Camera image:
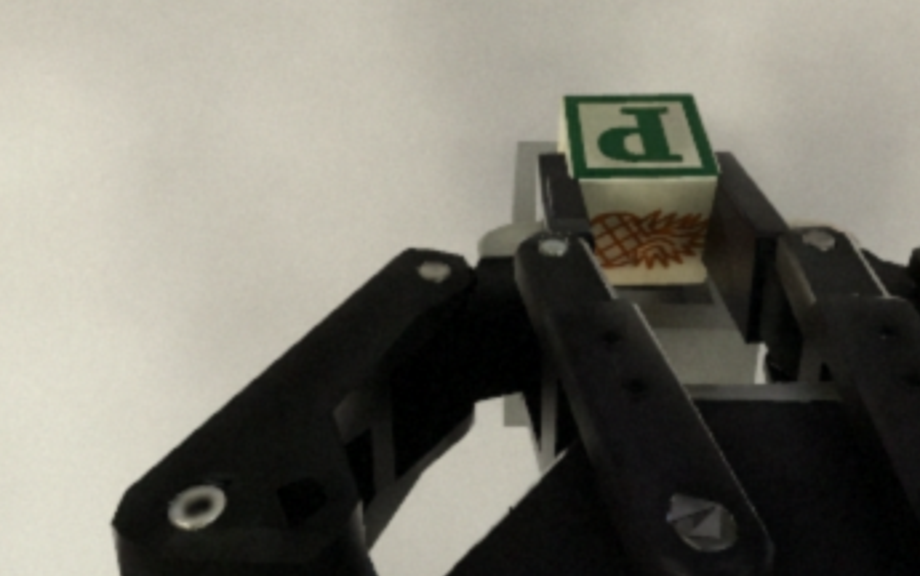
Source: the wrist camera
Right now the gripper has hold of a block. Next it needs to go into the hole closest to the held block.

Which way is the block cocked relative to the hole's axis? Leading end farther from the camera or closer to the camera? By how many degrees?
Farther, 15°

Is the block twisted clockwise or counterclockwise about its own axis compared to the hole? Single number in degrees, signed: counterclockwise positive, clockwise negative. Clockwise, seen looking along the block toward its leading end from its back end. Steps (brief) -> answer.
Across its leading end, its midline runs from (560, 239) to (690, 237)
Matched to the hole, that would run from (560, 236) to (691, 239)
So it's rolled about 3° counterclockwise
=> 3

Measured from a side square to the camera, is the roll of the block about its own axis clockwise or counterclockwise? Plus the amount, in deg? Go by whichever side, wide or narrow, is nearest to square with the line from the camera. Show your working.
Across its leading end, its midline runs from (560, 239) to (690, 237)
Square to the camera, that would run from (560, 229) to (692, 246)
So it's rolled about 12° counterclockwise
=> Counterclockwise, 12°

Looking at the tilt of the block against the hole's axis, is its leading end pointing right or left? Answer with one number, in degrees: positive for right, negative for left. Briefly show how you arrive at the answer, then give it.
Leading end at (625, 238)
20 mm back along its center line: (633, 168)
If it were straight, that would be at (630, 156)
The difference has a component of 3.3 px right
At about 4.73 px/mm, that's 3.3 / 4.73 = 0.7 mm
Its back end leans asin(0.7 / 20) = 2° that way, so its leading end points left
=> -2

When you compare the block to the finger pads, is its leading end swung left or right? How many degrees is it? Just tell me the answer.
Right, 1°
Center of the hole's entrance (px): (627, 262)
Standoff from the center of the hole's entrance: 7.2 mm
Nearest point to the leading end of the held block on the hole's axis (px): (629, 234)
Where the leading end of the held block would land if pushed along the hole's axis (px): (624, 266)
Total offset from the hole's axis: 1.8 mm
